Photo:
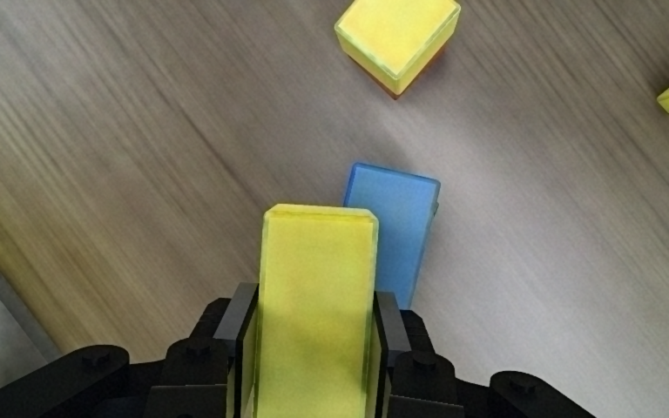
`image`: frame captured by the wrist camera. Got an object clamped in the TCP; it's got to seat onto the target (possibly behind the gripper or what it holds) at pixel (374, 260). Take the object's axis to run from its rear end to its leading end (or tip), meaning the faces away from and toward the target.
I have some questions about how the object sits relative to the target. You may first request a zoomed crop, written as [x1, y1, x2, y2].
[190, 48, 560, 418]
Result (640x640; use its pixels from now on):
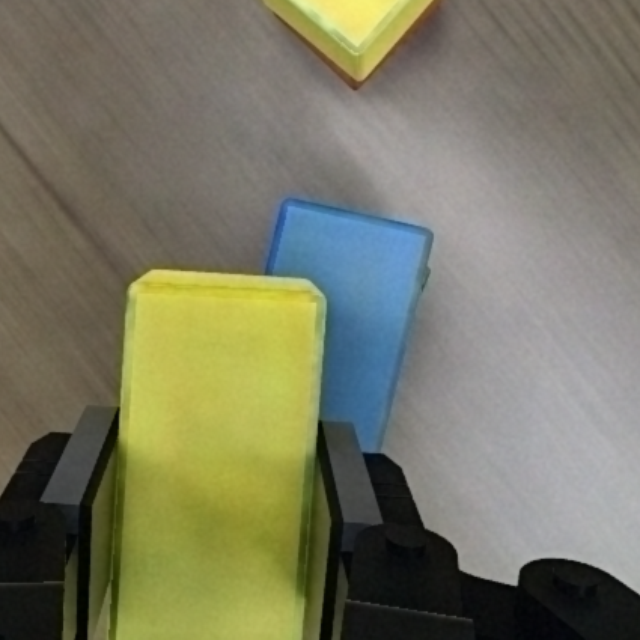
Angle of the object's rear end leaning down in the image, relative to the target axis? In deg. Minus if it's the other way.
1
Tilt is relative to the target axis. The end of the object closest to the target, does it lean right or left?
It leans left.
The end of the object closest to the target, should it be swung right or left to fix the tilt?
It should be swung right.
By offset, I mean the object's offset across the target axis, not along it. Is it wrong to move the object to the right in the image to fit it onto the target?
No
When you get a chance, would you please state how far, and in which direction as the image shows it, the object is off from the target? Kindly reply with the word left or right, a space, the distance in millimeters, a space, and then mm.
left 17 mm
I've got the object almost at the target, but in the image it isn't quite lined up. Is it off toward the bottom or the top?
bottom
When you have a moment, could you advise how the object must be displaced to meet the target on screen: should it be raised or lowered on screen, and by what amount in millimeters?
Raised, 12 mm
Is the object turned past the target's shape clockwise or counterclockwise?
counterclockwise
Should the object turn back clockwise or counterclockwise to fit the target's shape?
clockwise
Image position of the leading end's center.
[218, 446]
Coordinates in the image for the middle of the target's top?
[319, 367]
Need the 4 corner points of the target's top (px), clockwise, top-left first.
[278, 195], [434, 230], [361, 539], [209, 499]
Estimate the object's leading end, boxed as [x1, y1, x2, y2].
[124, 267, 313, 621]
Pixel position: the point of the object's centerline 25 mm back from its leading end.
[215, 487]
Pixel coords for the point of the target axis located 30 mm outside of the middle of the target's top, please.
[308, 393]
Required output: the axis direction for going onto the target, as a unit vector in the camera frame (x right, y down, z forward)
[0.13, -0.04, 0.99]
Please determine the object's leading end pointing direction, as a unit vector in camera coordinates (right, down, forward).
[-0.01, -0.07, 1.00]
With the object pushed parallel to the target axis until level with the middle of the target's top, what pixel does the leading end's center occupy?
[231, 429]
